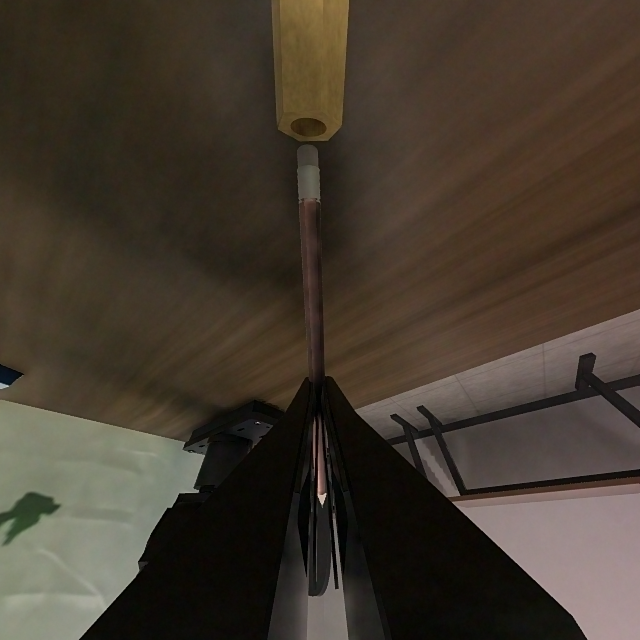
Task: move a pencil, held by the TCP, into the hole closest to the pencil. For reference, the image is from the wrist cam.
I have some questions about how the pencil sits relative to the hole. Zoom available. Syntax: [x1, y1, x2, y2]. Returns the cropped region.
[220, 110, 380, 270]
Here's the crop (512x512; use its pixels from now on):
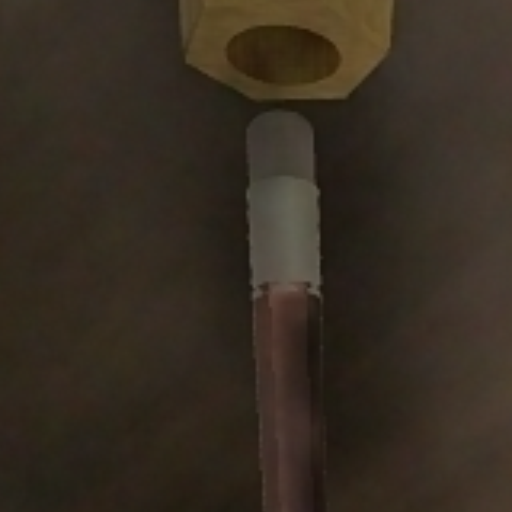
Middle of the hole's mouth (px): x=283, y=57
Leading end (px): x=279, y=123
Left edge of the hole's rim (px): x=225, y=53
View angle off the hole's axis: 68 degrees
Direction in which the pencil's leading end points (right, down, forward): [-0.03, -0.95, -0.31]
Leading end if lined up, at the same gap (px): x=283, y=111
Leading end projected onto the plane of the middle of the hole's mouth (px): x=279, y=73
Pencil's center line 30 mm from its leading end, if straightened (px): x=278, y=435

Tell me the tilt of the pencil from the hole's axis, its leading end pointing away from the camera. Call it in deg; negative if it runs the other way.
5

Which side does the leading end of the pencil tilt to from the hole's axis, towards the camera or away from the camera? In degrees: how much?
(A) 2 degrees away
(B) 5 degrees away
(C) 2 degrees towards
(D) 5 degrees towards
B

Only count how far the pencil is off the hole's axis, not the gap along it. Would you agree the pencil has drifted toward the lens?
No

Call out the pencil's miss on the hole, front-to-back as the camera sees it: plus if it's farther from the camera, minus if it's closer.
+3.0 mm

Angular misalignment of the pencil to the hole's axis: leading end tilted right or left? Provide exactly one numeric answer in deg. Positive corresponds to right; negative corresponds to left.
-3
